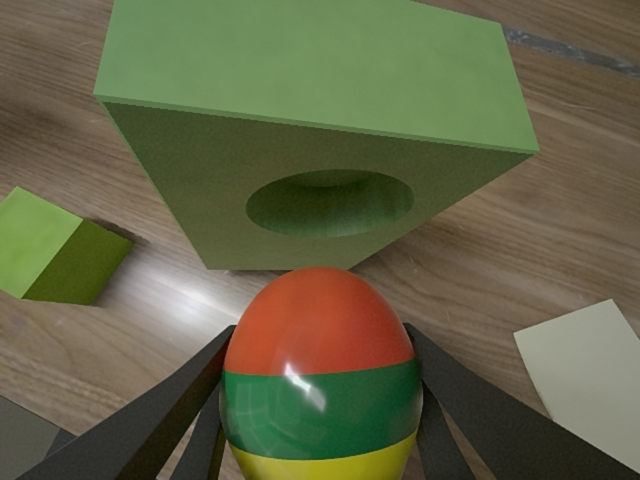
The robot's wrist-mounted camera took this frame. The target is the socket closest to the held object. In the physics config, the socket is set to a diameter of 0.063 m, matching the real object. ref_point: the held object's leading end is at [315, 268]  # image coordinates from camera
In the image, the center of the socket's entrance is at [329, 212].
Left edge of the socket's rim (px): [247, 216]
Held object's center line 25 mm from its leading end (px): [319, 343]
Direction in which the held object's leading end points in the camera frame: [-0.05, -0.96, 0.28]
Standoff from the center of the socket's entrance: 22.2 mm
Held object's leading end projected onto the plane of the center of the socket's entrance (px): [313, 209]
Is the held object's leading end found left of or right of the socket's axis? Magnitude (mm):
6.1 mm left
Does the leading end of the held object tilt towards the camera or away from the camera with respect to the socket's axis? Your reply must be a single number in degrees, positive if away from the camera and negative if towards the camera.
-0.9
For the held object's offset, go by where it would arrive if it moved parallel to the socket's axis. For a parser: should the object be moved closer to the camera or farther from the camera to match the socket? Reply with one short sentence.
It should be moved farther from the camera.
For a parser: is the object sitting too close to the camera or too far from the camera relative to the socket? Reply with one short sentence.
It is too close to the camera.
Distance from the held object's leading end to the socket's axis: 7.3 mm
